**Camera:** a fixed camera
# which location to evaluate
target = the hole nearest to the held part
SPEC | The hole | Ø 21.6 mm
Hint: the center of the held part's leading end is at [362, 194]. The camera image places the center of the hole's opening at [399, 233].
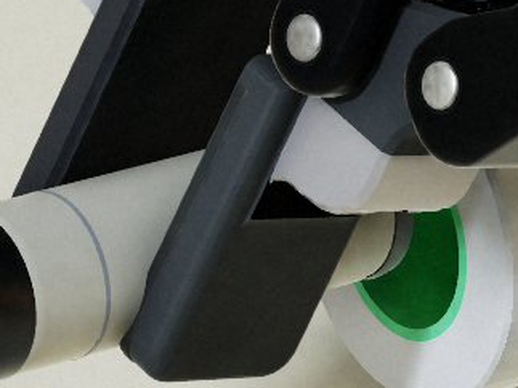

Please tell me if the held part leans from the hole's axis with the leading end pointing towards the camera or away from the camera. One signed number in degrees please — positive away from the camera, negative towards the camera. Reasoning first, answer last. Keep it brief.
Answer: Leading end at [362, 194]
30 mm back along its center line: [145, 251]
If it were straight, that would be at [134, 253]
The difference has a component of 10.0 px towards the camera
At about 4.95 px/mm, that's 10.0 / 4.95 = 2.0 mm
Its tail end leans asin(2.0 / 30) = 4° that way, so its leading end points away from the camera
Final answer: +4
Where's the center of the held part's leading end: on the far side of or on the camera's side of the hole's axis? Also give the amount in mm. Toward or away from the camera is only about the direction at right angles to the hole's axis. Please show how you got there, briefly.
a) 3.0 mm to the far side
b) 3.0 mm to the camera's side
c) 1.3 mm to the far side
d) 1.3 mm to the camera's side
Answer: Leading end at [362, 194], hole at [399, 233]
Gap along the axis ≈ 4.3 mm
Pushed straight in, it lands at [394, 186]
Its miss has a component of 6.8 px towards the camera
Scale that way ≈ 5.09 px/mm
Offset = 6.8 / 5.09 = 1.3 mm
Final answer: d
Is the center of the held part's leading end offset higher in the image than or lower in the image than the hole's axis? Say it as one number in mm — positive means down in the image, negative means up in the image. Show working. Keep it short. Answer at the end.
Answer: Leading end at [362, 194], hole at [399, 233]
Gap along the axis ≈ 4.3 mm
Pushed straight in, it lands at [394, 186]
Its miss has a component of 47.1 px up in the image
Scale that way ≈ 9.11 px/mm
Offset = 47.1 / 9.11 = 5.2 mm
Final answer: -5.2
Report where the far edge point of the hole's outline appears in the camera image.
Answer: [347, 247]
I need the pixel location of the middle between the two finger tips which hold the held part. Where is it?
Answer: [140, 307]
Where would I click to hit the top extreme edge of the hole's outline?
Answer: [374, 138]
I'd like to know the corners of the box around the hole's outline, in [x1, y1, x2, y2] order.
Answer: [341, 137, 459, 329]
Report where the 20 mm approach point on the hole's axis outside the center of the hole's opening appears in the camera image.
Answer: [250, 273]
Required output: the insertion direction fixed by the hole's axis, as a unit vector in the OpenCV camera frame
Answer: [0.76, -0.21, 0.61]
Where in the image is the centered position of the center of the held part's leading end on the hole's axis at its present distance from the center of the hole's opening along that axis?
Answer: [368, 241]
